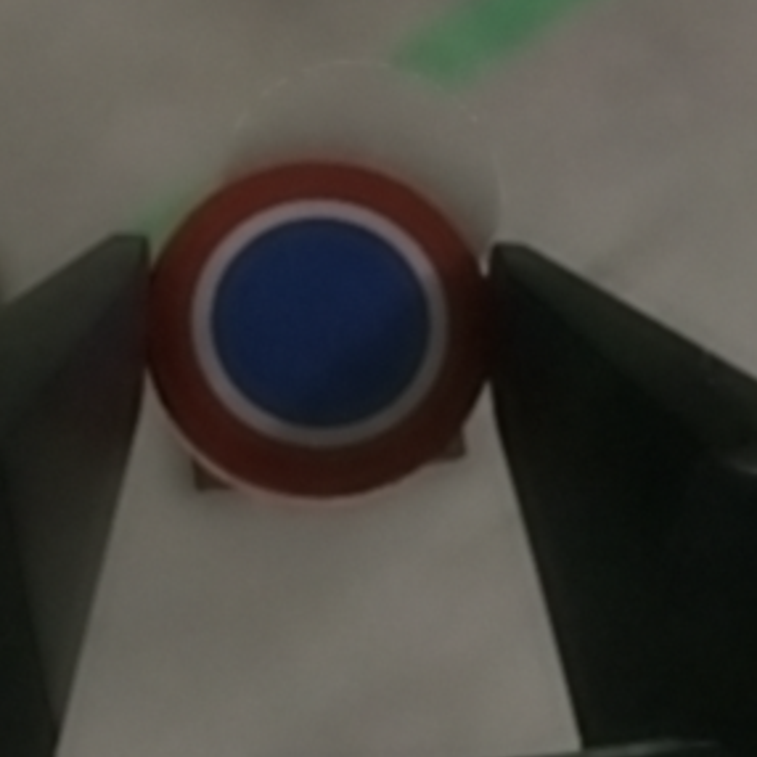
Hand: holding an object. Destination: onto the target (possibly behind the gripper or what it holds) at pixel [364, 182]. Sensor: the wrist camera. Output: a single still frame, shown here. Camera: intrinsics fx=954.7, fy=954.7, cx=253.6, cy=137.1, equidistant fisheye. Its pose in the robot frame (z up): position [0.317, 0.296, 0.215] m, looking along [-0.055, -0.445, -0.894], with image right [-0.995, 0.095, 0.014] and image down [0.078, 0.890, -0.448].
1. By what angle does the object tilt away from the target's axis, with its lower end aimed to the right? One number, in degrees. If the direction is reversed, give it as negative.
-0.4
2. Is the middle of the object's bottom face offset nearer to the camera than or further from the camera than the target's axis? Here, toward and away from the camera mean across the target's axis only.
Nearer
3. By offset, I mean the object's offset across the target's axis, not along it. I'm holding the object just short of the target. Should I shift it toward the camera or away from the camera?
I should shift it away from the camera.
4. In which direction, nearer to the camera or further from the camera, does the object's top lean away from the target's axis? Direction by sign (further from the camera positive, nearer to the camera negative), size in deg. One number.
-0.1
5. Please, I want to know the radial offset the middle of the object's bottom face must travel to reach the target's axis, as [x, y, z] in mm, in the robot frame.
[-9.9, -22.5, 0.0]
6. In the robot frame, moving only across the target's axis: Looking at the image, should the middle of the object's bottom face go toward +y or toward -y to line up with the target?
-y
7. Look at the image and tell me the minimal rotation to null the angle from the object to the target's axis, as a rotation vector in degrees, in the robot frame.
[0, 0, 0]
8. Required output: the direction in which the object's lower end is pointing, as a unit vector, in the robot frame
[0.01, 0.00, -1.00]
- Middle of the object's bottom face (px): (312, 346)
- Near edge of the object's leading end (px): (264, 500)
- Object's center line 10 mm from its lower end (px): (319, 326)
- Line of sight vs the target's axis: 25.0 degrees
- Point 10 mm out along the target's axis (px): (373, 150)
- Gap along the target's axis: 1.6 mm
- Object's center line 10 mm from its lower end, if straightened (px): (318, 325)
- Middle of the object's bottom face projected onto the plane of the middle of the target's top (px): (311, 350)
